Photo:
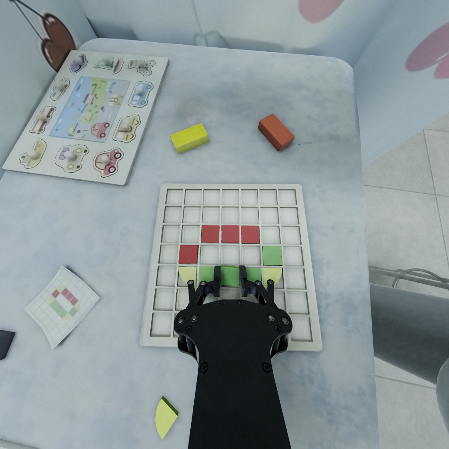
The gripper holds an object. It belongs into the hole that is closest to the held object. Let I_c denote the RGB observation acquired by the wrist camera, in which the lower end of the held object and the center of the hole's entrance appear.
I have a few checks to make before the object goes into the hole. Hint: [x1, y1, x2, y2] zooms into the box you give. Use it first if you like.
[180, 230, 280, 330]
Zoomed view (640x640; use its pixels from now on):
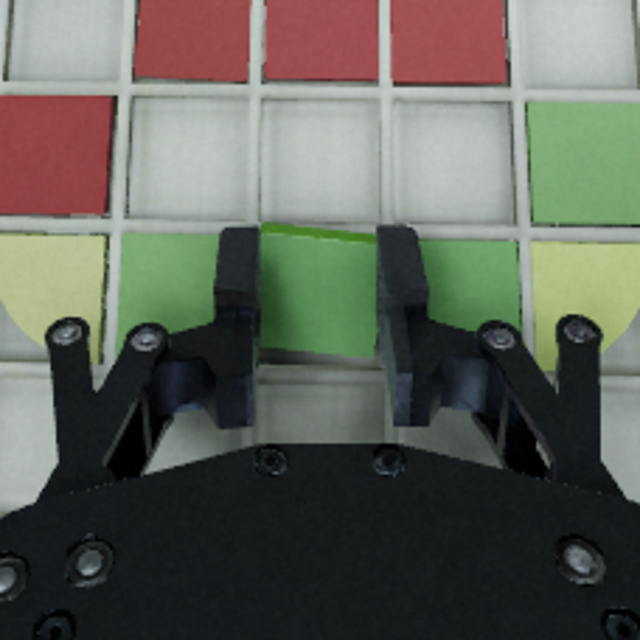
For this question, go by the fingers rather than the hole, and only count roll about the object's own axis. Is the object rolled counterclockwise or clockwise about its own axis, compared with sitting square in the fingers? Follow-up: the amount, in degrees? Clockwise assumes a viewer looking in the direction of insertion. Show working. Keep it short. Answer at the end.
Across its leading end, its midline runs from (254, 279) to (380, 292)
Square in the fingers, that would run from (254, 285) to (381, 285)
So it's rolled about 7° clockwise
Answer: 7° clockwise
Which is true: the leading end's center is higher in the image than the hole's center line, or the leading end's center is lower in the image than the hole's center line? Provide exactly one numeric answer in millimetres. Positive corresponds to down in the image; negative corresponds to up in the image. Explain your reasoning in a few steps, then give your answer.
Leading end at (317, 285), hole at (319, 302)
Gap along the axis ≈ 9.2 mm
Pushed straight in, it lands at (316, 279)
Its miss has a component of 22.8 px up in the image
Scale that way ≈ 4.99 px/mm
Offset = 22.8 / 4.99 = 4.6 mm
Answer: -4.6
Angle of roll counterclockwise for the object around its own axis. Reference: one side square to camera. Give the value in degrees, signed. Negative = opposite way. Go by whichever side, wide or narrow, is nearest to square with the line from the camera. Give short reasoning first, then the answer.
Across its leading end, its midline runs from (254, 279) to (380, 292)
Square to the camera, that would run from (254, 288) to (381, 282)
So it's rolled about 10° clockwise
Answer: -10
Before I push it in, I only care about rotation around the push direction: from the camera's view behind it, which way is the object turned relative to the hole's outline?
Clockwise
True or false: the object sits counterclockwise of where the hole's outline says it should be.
False.
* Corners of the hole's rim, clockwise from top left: (258, 235), (382, 237), (383, 371), (255, 368)
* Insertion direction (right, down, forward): [0.02, 0.22, 0.97]
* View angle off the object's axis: 34°
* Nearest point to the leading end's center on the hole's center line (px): (320, 309)
